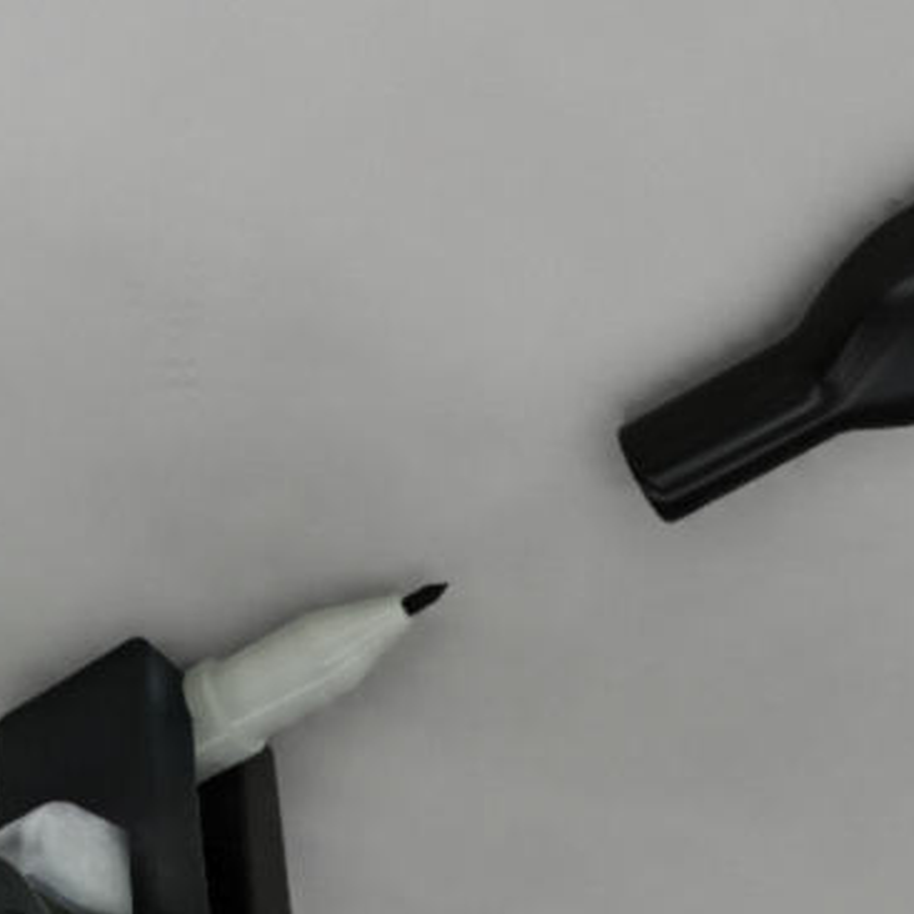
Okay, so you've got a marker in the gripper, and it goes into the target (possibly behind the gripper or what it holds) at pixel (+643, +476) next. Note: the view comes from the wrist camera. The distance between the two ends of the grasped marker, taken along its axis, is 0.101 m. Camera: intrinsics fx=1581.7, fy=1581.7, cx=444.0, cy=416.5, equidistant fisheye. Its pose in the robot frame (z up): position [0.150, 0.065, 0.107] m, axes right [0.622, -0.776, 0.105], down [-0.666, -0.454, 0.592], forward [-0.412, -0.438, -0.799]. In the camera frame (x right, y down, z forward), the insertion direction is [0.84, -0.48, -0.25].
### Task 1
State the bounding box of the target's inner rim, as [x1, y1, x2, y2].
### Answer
[619, 435, 666, 517]
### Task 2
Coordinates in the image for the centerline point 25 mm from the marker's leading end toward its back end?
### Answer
(241, 701)
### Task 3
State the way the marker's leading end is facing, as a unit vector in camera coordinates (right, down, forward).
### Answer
[0.84, -0.51, -0.21]
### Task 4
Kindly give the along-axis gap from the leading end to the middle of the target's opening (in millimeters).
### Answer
21.9 mm
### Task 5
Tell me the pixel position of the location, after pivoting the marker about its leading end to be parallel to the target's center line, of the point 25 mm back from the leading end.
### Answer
(240, 692)
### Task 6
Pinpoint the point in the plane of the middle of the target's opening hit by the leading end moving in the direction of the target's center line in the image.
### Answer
(650, 475)
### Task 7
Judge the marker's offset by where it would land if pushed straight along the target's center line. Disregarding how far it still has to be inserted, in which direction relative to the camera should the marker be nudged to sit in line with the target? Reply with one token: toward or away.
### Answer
toward
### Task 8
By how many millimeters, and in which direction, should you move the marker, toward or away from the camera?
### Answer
3.8 mm toward the camera
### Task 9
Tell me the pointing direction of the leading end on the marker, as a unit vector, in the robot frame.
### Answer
[0.94, -0.33, -0.05]
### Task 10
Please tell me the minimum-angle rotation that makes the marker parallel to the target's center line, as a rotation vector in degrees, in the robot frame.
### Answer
[-1, -3, 0]
